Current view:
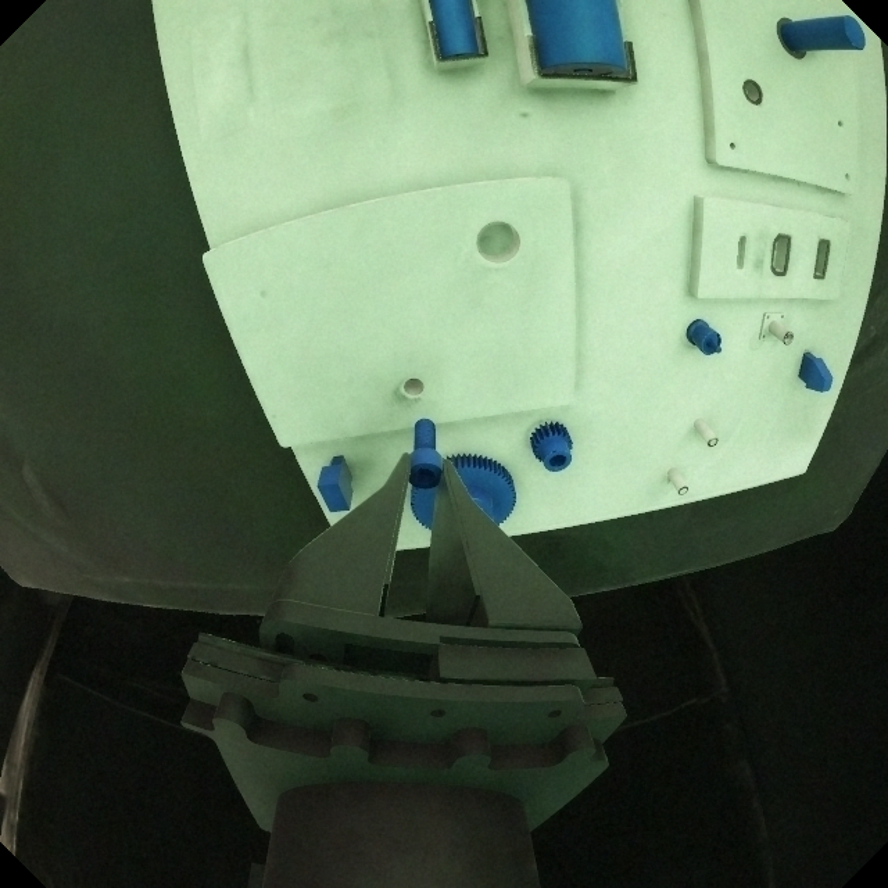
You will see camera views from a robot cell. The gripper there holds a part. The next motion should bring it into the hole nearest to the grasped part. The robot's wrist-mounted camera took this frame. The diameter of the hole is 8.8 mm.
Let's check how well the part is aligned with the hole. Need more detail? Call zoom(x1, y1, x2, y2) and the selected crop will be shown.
zoom(350, 340, 500, 490)
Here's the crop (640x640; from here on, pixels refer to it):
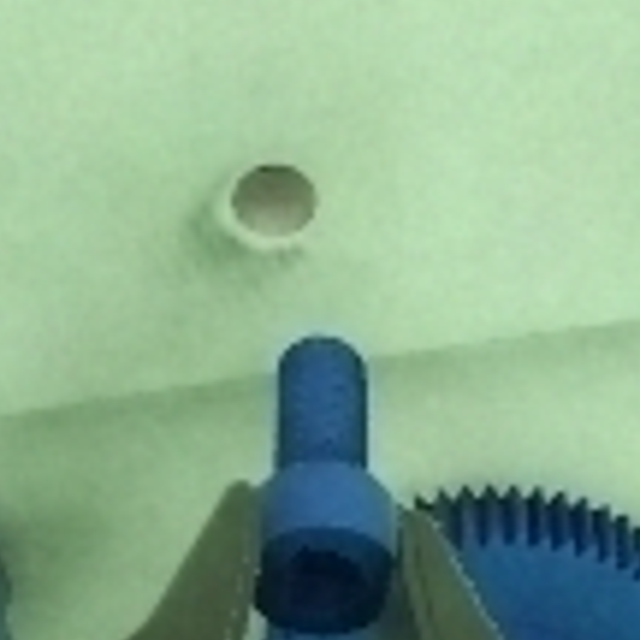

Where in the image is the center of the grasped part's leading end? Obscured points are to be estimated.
(321, 370)

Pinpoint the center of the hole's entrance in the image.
(274, 202)

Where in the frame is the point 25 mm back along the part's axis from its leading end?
(322, 557)

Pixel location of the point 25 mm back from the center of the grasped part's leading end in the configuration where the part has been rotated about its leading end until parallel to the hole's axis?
(321, 555)

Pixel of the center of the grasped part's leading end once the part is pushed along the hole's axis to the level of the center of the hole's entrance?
(322, 201)

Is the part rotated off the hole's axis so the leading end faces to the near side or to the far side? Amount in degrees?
near side, 1°

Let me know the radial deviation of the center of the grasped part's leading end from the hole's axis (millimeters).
5 mm
